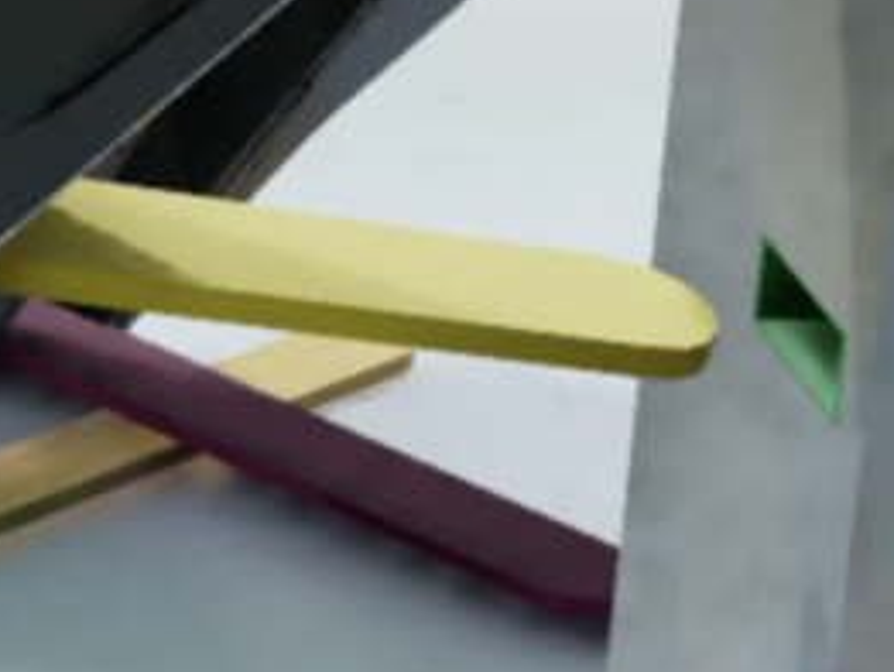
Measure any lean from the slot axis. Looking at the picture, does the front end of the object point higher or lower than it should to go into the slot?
lower
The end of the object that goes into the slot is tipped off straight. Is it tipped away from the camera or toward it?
away
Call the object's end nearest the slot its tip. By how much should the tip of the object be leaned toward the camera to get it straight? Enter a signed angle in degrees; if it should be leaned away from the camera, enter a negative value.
4°
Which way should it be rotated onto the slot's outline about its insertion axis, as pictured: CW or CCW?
CCW
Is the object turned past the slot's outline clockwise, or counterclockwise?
clockwise
